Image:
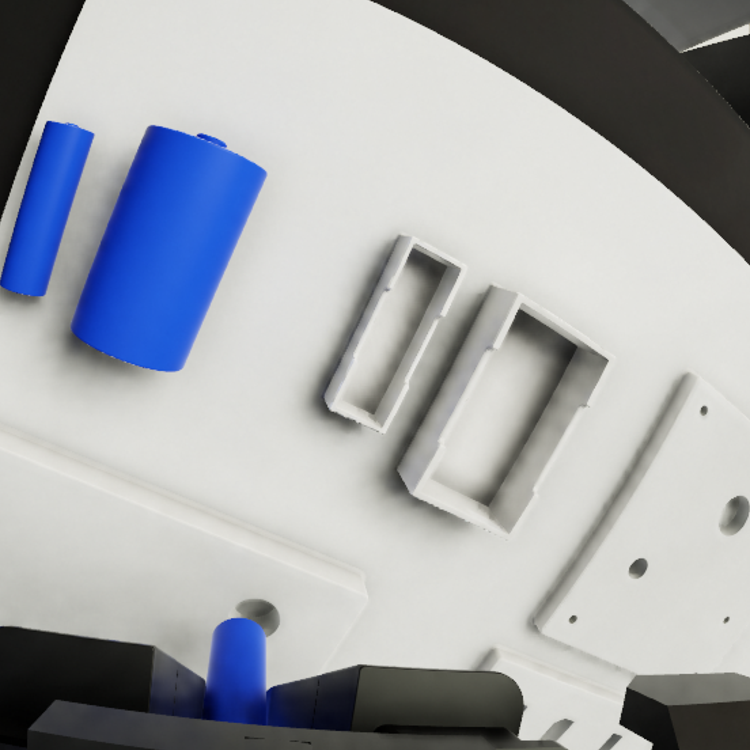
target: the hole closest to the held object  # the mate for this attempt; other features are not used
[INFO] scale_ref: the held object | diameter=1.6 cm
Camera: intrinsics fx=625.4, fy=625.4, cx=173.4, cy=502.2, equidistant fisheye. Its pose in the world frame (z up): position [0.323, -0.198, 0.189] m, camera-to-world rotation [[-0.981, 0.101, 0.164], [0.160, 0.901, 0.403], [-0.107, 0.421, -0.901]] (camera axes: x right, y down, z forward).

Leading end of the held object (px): [238, 639]
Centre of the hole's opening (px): [254, 620]
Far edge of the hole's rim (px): [253, 640]
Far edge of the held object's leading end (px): [238, 661]
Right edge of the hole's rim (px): [279, 620]
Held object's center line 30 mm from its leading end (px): [234, 705]
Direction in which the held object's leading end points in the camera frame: [0.12, -0.38, 0.92]
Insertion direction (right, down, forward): [0.11, -0.42, 0.90]
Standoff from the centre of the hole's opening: 21.8 mm
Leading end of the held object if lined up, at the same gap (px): [254, 662]
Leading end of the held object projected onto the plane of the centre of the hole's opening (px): [240, 598]
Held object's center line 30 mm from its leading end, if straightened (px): [236, 709]
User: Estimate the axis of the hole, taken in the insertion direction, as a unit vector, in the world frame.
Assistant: [0.00, 0.00, -1.00]
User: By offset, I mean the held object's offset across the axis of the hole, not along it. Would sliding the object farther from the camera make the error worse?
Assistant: No
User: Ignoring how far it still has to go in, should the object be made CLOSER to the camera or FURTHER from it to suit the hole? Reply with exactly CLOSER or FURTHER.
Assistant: FURTHER
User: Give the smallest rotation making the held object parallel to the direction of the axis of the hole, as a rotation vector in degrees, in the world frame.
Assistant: [-2, 0, 0]
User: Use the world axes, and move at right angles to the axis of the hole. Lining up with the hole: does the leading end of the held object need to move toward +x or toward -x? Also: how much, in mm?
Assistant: -x, 3.7 mm
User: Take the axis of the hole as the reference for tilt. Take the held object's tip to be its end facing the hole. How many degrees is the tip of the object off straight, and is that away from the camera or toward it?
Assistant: 2°, away from the camera
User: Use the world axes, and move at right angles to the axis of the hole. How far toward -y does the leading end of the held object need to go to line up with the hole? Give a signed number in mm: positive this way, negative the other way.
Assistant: -9.1
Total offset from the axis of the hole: 9.8 mm
